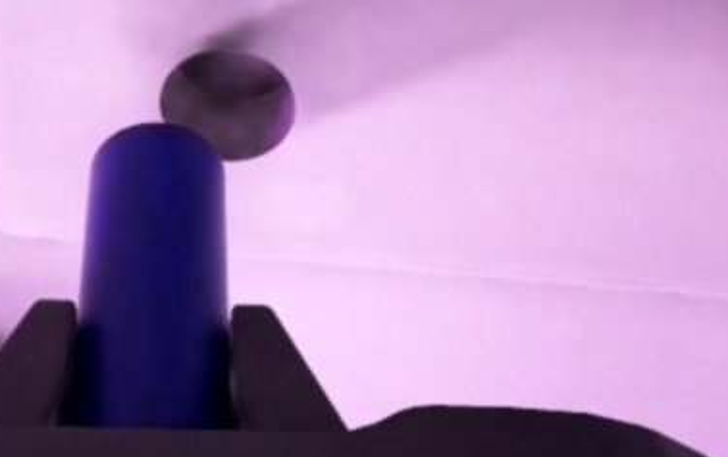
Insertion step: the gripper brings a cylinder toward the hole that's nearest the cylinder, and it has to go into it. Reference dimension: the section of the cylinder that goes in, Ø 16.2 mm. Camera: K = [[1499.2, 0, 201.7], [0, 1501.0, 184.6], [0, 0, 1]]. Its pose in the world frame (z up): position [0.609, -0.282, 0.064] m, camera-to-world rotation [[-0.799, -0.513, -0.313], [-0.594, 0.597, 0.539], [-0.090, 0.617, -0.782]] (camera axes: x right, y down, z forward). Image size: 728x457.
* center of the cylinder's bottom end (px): [157, 174]
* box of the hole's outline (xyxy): [161, 49, 295, 161]
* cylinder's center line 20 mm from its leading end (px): [152, 287]
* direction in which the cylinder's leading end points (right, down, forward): [0.01, -0.62, 0.79]
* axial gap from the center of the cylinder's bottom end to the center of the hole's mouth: 12 mm
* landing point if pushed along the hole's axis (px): [168, 116]
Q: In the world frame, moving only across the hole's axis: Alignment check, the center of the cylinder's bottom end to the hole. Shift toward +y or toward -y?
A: -y
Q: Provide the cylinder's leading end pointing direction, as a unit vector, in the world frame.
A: [0.07, 0.05, -1.00]
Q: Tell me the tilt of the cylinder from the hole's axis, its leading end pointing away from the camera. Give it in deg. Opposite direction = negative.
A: 1
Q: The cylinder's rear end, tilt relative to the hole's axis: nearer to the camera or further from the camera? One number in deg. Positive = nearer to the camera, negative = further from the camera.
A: 1
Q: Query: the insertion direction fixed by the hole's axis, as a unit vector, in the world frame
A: [0.00, 0.00, -1.00]
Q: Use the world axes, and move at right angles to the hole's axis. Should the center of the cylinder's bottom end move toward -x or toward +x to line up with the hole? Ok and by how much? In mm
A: 5 mm -x
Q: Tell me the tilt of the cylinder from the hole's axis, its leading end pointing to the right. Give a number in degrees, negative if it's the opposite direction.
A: -5
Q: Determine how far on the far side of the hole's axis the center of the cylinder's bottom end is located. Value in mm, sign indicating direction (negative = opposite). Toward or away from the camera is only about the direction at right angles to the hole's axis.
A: 3
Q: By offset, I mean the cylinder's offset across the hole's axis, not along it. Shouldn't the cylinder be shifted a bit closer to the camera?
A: Yes
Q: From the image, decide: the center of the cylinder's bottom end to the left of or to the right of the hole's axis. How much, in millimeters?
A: 7 mm left
